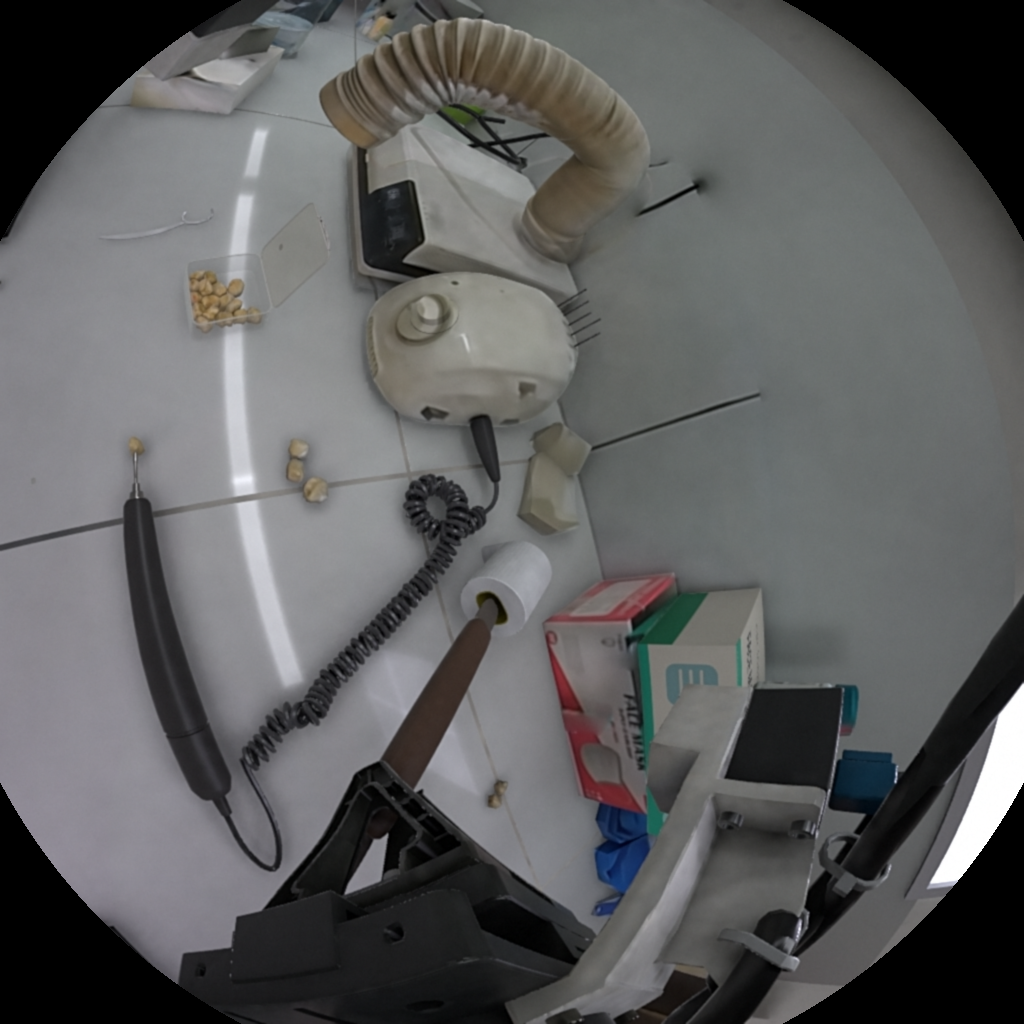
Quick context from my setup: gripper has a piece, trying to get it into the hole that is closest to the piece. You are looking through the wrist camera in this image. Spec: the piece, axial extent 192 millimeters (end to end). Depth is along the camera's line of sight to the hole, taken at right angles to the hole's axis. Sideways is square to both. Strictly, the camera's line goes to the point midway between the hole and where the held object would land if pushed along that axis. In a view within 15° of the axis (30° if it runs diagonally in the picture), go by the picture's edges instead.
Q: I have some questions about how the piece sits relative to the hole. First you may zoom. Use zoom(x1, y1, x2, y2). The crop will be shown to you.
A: zoom(430, 540, 560, 670)
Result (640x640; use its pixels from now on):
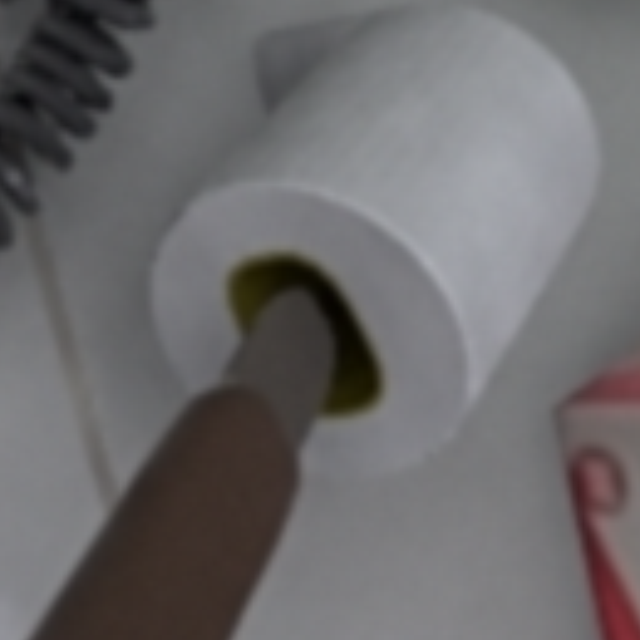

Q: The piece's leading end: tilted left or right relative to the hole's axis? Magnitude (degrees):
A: Left, 5 degrees

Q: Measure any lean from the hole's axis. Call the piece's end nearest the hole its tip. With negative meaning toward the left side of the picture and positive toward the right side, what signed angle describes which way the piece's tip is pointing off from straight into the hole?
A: -5°

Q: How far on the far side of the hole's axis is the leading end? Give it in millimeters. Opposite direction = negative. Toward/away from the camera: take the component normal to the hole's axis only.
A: -6

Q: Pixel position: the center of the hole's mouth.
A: (305,337)

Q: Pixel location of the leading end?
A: (317,314)

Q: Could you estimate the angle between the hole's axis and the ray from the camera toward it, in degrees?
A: 42 degrees

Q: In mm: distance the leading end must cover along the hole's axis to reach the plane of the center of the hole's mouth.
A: 2 mm

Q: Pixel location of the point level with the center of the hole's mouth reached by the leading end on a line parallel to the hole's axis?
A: (324,304)
